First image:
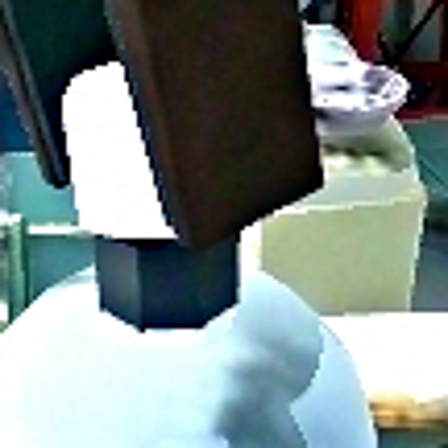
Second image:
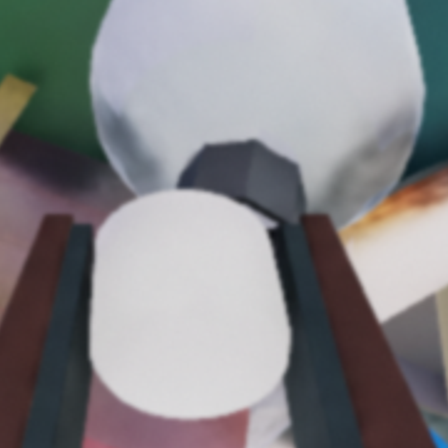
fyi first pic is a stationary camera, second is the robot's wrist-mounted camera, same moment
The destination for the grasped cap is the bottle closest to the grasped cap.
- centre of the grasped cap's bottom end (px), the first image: (176, 201)
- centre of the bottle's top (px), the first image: (165, 210)
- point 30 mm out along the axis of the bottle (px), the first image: (161, 19)
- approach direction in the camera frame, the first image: [0.05, 0.85, 0.53]
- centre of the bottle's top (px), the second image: (231, 249)
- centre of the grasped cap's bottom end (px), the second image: (182, 256)
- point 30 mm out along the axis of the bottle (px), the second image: (199, 419)
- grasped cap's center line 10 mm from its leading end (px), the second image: (183, 308)
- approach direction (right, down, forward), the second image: [0.20, -0.55, 0.81]
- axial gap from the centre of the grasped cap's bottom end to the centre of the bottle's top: 5.7 mm
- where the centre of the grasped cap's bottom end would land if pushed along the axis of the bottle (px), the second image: (189, 231)
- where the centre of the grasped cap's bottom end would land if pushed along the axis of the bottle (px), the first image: (176, 235)
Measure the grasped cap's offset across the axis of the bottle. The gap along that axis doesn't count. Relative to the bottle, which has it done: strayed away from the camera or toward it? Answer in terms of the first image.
toward
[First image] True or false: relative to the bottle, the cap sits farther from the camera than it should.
False
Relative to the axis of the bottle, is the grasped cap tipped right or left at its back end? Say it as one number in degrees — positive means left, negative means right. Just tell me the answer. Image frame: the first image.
7
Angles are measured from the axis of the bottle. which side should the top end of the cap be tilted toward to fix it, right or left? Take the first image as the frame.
right
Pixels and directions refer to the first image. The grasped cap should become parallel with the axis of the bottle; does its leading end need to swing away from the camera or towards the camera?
away
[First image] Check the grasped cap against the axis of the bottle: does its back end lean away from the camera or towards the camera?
away
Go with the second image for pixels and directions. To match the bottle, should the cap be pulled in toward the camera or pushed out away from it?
Pushed out
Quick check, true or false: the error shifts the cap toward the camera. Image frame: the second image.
True
